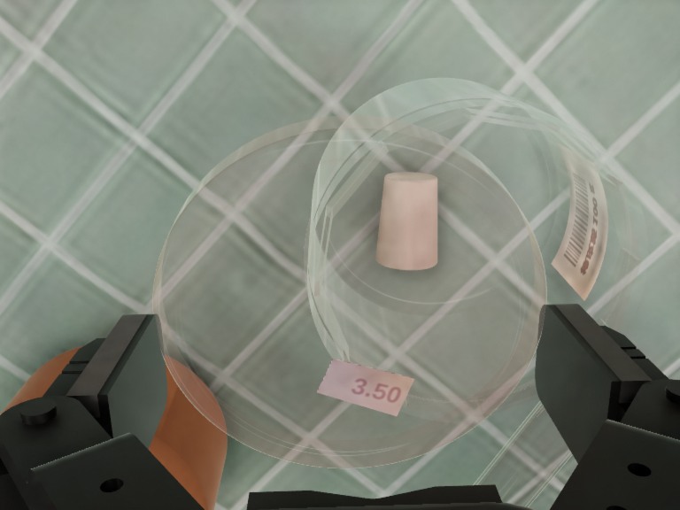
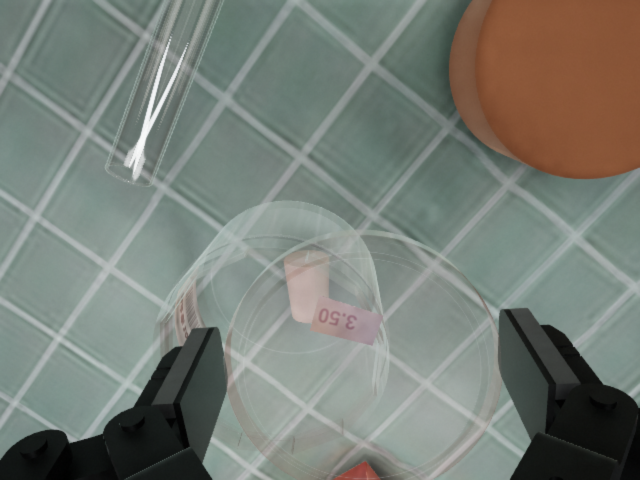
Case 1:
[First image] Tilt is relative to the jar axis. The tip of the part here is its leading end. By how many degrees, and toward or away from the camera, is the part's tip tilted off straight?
6 degrees, toward the camera.
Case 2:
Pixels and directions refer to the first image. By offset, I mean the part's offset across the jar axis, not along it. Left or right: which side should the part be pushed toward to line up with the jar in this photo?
right
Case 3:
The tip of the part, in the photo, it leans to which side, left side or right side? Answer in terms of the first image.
right
